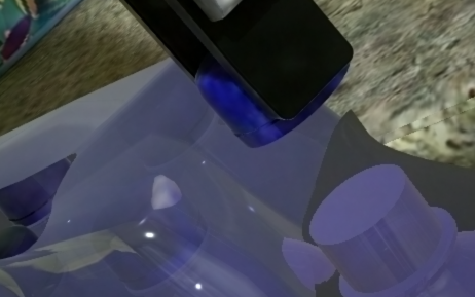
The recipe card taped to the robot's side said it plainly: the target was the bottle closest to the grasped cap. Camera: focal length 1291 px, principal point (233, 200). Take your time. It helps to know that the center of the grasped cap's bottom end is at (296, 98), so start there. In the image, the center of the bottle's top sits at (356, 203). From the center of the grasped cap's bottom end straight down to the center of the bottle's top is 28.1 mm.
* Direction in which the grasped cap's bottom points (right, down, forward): [0.65, 0.69, 0.33]
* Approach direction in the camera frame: [0.58, 0.71, 0.40]
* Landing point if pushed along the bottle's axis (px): (364, 189)
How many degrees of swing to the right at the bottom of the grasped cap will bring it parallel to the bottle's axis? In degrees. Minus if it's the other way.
-4.2
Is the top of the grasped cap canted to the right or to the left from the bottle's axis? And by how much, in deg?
Left, 4.2 degrees
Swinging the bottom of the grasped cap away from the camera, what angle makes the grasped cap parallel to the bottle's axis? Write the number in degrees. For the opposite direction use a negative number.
+4.2
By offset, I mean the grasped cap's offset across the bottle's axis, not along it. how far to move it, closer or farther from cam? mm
closer, 3 mm
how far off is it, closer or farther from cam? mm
farther, 3 mm
